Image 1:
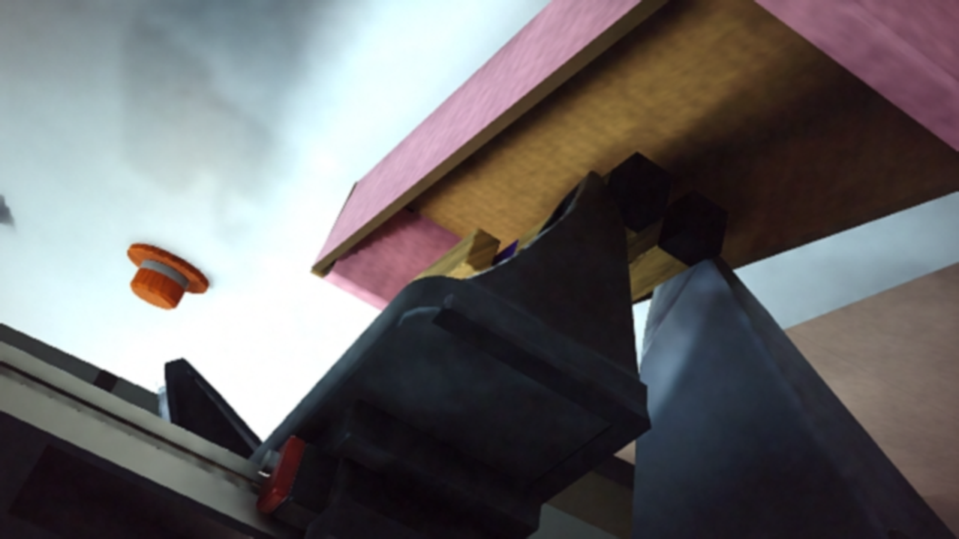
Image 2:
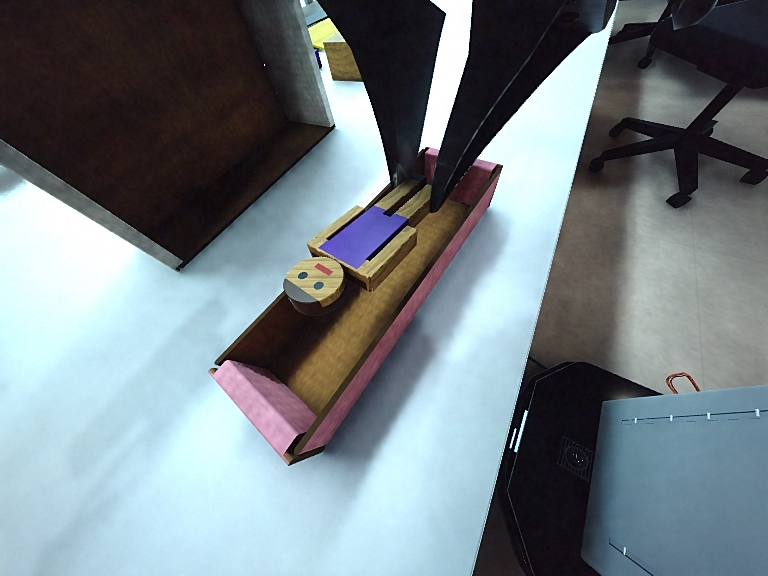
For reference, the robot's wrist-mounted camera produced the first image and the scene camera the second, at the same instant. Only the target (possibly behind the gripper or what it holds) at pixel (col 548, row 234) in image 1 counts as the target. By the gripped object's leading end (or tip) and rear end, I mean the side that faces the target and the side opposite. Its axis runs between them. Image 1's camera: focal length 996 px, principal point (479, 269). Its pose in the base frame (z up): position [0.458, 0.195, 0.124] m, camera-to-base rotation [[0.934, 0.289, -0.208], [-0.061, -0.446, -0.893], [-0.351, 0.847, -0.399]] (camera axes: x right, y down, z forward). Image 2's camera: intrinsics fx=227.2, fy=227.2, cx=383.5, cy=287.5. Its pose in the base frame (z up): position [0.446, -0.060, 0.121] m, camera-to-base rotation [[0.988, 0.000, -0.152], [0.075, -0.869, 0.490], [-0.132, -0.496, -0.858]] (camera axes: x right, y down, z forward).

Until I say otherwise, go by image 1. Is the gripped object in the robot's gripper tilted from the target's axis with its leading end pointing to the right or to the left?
Left

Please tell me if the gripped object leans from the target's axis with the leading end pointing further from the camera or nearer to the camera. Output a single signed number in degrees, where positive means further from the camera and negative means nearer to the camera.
8

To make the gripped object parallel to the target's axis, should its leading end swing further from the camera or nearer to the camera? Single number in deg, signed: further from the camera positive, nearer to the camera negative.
-8

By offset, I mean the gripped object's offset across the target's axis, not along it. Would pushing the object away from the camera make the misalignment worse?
Yes

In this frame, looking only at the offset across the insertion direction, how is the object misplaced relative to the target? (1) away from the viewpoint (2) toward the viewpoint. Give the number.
1
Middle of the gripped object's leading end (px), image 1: (531, 282)
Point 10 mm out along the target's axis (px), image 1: (532, 276)
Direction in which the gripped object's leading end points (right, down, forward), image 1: [0.29, -0.80, 0.53]
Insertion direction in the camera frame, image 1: [0.35, -0.85, 0.40]
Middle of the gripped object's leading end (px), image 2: (377, 240)
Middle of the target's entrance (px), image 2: (381, 249)
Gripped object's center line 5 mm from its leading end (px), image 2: (376, 231)
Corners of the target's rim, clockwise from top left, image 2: (421, 152), (496, 171), (302, 439), (224, 356)
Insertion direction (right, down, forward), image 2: [0.13, 0.50, 0.86]
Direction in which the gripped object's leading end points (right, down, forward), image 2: [0.05, 0.61, 0.79]
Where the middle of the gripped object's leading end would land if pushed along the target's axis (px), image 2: (380, 253)
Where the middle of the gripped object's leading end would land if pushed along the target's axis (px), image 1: (547, 240)
